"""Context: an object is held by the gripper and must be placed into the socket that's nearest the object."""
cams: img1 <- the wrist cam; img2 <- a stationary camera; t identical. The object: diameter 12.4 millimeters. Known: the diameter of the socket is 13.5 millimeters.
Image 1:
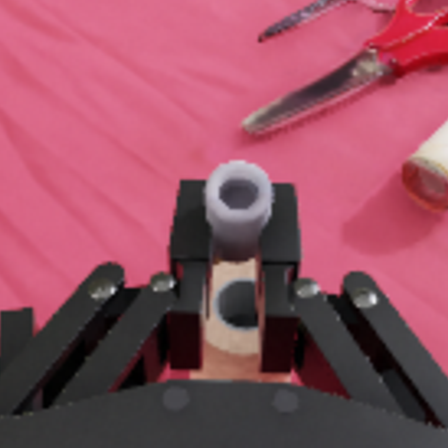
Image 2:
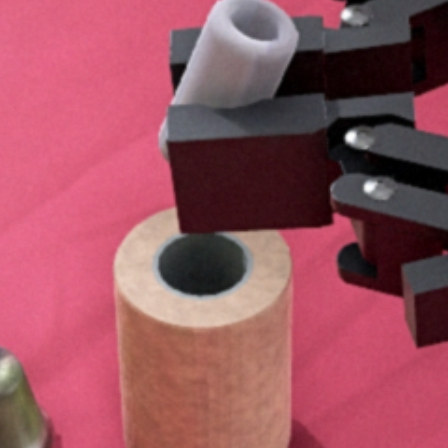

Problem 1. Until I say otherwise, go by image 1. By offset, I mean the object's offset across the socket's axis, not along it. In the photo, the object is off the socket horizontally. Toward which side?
The left side

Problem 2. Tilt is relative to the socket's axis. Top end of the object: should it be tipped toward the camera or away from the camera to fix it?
away
